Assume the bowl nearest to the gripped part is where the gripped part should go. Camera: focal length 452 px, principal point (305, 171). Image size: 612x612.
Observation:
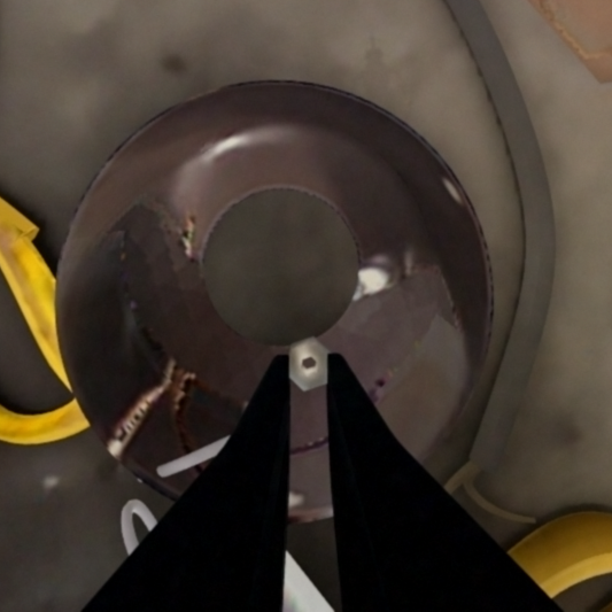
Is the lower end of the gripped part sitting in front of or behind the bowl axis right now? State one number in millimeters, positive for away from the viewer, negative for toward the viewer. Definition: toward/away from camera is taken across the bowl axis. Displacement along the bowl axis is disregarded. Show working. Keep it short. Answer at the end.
Leading end at (308, 359), bowl at (276, 296)
Gap along the axis ≈ 1.9 mm
Pushed straight in, it lands at (308, 356)
Its miss has a component of 60.3 px away from the viewer
Scale that way ≈ 4.29 px/mm
Offset = 60.3 / 4.29 = 14.1 mm
Answer: 14.1
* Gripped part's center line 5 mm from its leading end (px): (309, 366)
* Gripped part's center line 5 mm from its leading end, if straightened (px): (309, 367)
